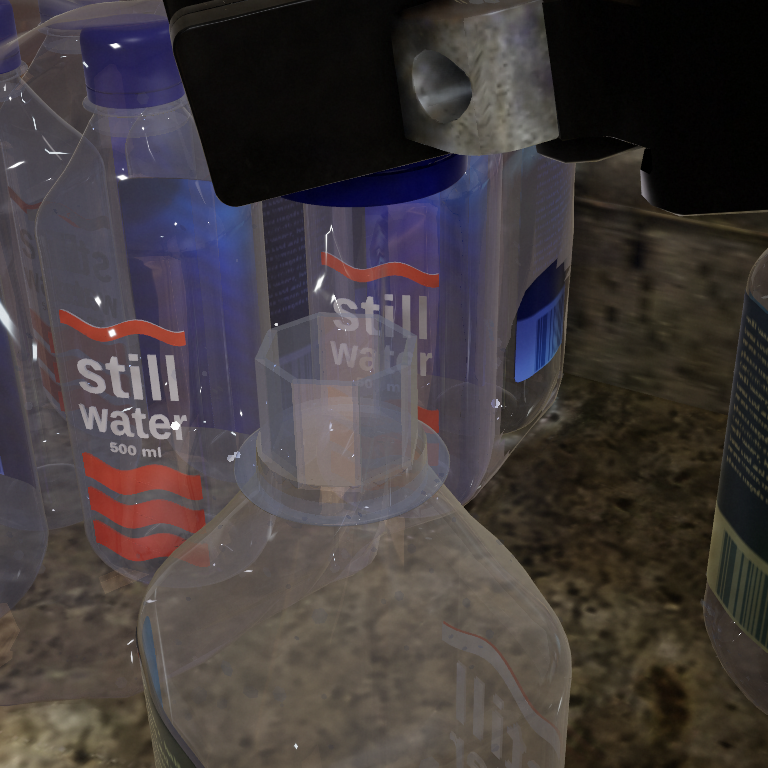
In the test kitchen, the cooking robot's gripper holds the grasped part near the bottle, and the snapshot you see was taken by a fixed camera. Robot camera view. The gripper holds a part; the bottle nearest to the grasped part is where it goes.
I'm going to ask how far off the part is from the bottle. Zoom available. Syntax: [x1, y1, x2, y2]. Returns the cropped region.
[210, 40, 620, 450]
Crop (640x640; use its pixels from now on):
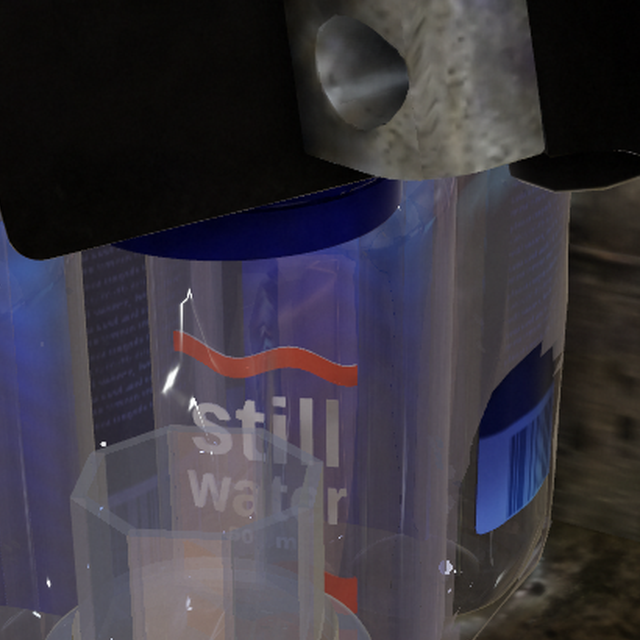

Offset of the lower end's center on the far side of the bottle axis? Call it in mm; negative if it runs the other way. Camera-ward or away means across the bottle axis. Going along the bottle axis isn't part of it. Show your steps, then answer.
Lower end at (230, 198), bottle at (198, 479)
Gap along the axis ≈ 26.8 mm
Pushed straight on, it lands at (239, 476)
Its miss has a component of 1.4 px away from the camera
Scale that way ≈ 5.01 px/mm
Offset = 1.4 / 5.01 = 0.3 mm
=> 0.3

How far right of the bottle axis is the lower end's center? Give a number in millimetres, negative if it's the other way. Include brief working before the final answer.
Lower end at (230, 198), bottle at (198, 479)
Gap along the axis ≈ 26.8 mm
Pushed straight on, it lands at (239, 476)
Its miss has a component of 41.1 px right
Scale that way ≈ 10.83 px/mm
Offset = 41.1 / 10.83 = 3.8 mm
=> 3.8

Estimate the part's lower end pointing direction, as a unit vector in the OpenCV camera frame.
[0.02, 0.87, 0.50]

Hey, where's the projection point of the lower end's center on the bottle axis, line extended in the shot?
(186, 200)
